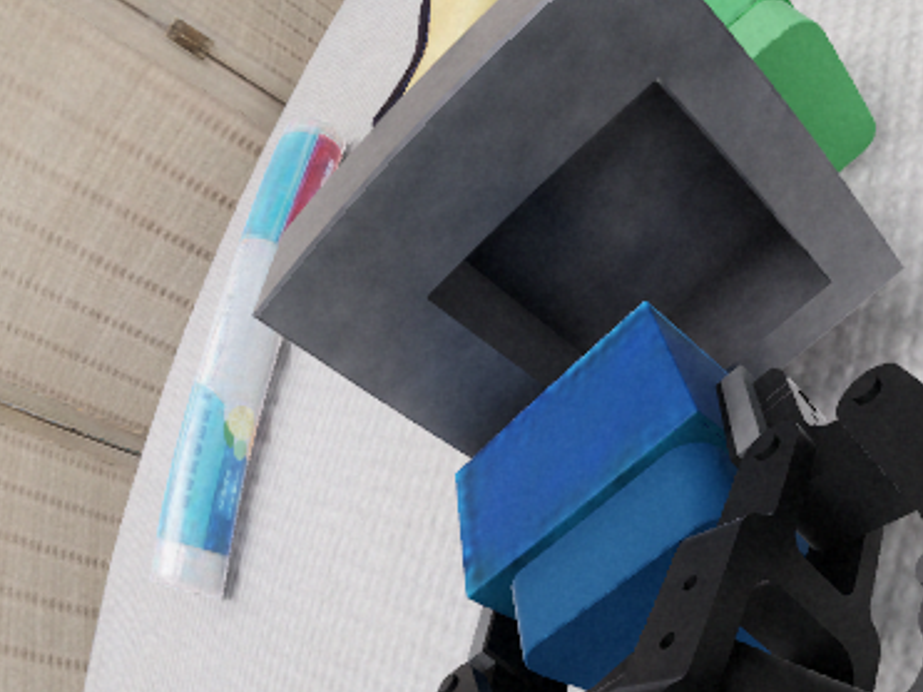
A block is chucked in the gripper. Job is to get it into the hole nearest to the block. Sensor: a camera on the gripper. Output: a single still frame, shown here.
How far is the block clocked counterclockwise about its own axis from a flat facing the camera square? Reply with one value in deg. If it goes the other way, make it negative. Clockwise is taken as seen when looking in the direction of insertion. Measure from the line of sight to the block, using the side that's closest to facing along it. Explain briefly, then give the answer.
Across its leading end, its midline runs from (548, 526) to (731, 375)
Square to the camera, that would run from (516, 495) to (753, 413)
So it's rolled about 28° counterclockwise
Final answer: 28
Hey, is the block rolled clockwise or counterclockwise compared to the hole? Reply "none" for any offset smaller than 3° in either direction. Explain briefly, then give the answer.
Across its leading end, its midline runs from (548, 526) to (731, 375)
Matched to the hole, that would run from (546, 525) to (732, 376)
So it's rolled about 1° counterclockwise
Final answer: none
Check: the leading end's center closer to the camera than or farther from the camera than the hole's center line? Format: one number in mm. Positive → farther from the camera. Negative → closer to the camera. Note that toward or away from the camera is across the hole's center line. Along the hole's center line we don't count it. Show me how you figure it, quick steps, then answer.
Leading end at (634, 455), hole at (642, 286)
Gap along the axis ≈ 4.1 mm
Pushed straight in, it lands at (631, 444)
Its miss has a component of 142.7 px farther from the camera
Scale that way ≈ 3.37 px/mm
Offset = 142.7 / 3.37 = 42.3 mm
Final answer: 42.3
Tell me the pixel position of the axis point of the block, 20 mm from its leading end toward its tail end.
(654, 513)
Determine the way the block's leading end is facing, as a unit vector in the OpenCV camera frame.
[-0.22, -0.61, 0.76]
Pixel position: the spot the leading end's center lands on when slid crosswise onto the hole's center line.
(646, 296)
